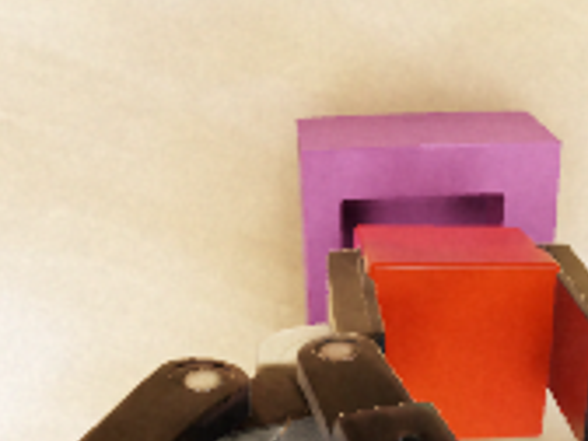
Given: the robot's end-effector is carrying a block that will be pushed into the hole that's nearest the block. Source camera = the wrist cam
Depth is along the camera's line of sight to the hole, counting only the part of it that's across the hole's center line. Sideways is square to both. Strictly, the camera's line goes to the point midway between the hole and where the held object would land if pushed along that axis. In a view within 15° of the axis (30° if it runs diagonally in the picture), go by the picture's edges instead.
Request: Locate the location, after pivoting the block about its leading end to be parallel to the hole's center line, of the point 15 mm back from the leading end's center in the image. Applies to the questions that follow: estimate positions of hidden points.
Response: [449, 342]
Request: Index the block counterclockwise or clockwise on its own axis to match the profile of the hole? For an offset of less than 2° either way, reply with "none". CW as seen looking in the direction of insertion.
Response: counterclockwise
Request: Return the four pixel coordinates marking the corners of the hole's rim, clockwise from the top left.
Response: [339, 200], [504, 192], [496, 338], [343, 348]
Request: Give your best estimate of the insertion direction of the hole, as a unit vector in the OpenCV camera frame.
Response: [-0.08, -0.50, 0.86]
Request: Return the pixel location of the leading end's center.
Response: [434, 305]
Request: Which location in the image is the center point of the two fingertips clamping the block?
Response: [443, 298]
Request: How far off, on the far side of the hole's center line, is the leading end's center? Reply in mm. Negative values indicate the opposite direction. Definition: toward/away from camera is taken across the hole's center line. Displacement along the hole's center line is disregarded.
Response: 2.4
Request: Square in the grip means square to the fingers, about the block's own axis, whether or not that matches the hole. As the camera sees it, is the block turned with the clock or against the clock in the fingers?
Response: with
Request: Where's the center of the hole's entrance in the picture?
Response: [422, 272]
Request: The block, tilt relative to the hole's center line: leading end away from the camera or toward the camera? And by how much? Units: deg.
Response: away, 8°
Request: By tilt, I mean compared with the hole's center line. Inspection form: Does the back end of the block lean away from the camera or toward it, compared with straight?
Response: The back end leans 8° toward the camera.
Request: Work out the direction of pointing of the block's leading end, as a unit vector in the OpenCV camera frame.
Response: [-0.07, -0.38, 0.92]
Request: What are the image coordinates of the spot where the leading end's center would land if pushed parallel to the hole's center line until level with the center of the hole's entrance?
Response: [425, 282]
